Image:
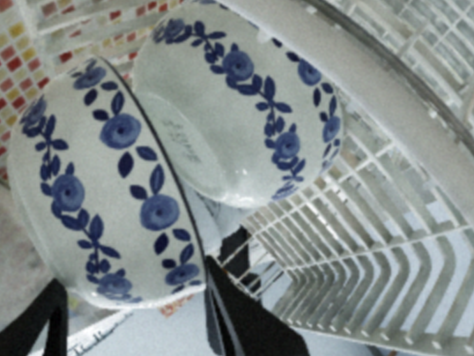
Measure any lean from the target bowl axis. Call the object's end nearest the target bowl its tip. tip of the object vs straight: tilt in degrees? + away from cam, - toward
-2°
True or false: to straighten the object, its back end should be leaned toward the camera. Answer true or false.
true
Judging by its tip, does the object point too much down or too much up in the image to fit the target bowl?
down
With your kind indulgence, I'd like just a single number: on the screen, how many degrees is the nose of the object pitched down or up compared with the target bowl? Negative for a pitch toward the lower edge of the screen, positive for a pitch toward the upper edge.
-14°
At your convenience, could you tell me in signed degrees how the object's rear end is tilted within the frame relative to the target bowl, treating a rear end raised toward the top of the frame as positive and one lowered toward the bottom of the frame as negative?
+14°
